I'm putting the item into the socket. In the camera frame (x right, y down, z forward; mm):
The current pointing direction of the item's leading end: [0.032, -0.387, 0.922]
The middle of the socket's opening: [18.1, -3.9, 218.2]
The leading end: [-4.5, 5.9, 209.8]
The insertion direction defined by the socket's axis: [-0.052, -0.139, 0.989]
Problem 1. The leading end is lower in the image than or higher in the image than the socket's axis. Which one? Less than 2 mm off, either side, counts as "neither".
Lower
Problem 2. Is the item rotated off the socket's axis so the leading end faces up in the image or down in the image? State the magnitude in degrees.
15° up
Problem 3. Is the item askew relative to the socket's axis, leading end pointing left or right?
Right
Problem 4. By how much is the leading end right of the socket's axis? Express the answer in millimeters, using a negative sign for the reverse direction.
-23
